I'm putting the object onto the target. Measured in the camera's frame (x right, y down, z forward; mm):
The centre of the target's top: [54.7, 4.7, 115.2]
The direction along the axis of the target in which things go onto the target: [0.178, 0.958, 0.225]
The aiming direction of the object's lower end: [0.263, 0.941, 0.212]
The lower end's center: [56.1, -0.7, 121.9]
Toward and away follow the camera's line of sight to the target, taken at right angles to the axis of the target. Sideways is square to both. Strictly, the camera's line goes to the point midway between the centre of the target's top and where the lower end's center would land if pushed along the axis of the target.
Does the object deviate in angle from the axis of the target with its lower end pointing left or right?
right

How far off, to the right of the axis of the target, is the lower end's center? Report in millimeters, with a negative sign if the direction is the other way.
-1

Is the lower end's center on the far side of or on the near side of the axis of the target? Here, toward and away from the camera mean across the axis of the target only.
far side
